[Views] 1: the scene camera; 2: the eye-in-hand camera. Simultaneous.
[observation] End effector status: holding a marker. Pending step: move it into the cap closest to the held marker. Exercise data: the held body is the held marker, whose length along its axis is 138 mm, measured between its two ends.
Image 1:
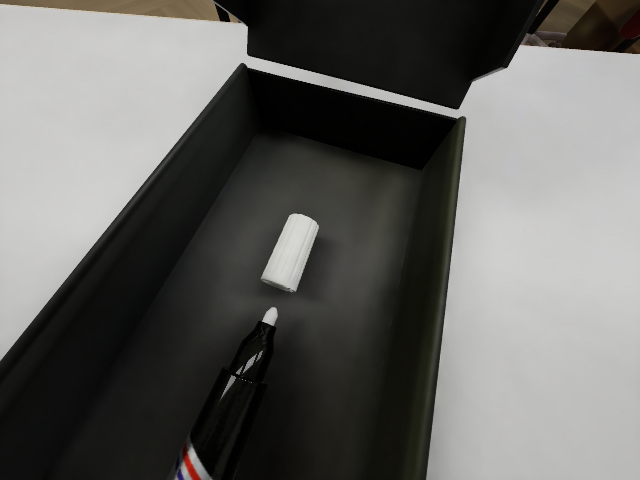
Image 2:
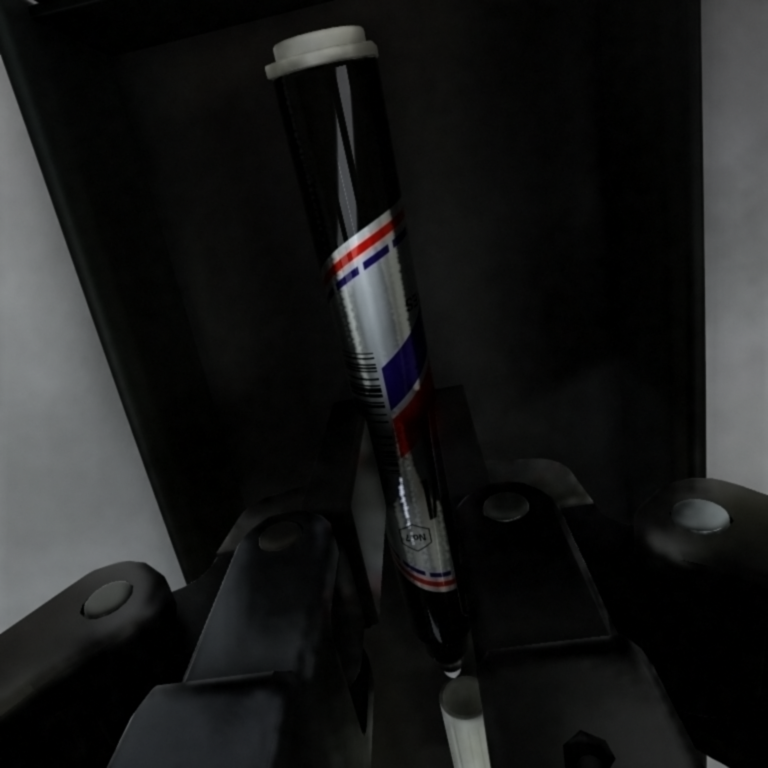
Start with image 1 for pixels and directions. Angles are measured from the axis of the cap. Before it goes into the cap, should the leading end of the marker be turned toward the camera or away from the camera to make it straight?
toward
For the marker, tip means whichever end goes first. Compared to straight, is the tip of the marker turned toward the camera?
No
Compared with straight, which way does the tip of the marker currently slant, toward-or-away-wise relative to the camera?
Away from the camera
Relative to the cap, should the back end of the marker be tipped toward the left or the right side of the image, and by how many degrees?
Toward the right side, 1.8 degrees
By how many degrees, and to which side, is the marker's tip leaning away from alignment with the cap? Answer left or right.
1.8 degrees, right
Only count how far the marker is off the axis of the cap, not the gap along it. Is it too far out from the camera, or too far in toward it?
Too far in toward the camera, 1 mm.
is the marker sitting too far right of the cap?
yes
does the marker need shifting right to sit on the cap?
no
